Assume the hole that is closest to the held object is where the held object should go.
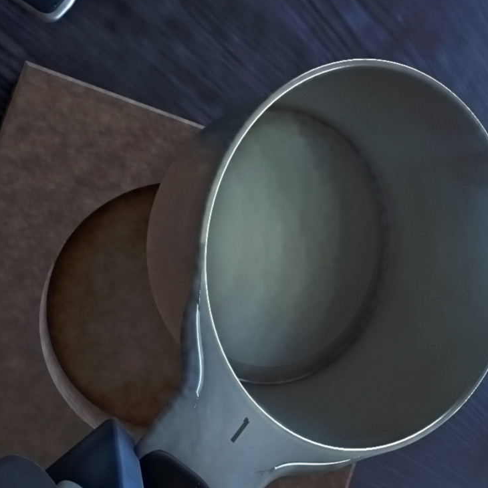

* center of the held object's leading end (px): (277, 244)
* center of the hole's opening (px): (179, 317)
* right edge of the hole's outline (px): (310, 312)
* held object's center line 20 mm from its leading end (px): (317, 249)
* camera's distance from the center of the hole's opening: 21.8 cm
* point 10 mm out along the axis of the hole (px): (183, 323)
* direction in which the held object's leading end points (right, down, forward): [-0.46, 0.01, 0.89]

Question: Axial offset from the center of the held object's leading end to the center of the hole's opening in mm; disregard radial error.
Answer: Can't tell exactly from nearly end-on: probably 8 to 30 mm. A look from the side would help.
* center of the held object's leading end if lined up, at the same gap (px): (188, 333)
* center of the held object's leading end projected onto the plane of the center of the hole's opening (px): (259, 238)

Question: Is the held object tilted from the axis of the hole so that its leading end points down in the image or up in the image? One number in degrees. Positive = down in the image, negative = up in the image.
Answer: 1

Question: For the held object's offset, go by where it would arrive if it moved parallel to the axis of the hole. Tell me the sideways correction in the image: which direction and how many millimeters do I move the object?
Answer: Left, 24.9 mm

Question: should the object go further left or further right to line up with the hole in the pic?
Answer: further left

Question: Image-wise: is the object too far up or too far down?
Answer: Too far up

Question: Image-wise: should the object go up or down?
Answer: Down

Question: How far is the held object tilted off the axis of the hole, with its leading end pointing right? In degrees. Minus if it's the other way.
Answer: -17

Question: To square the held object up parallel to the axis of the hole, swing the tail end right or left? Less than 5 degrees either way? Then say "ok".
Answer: left
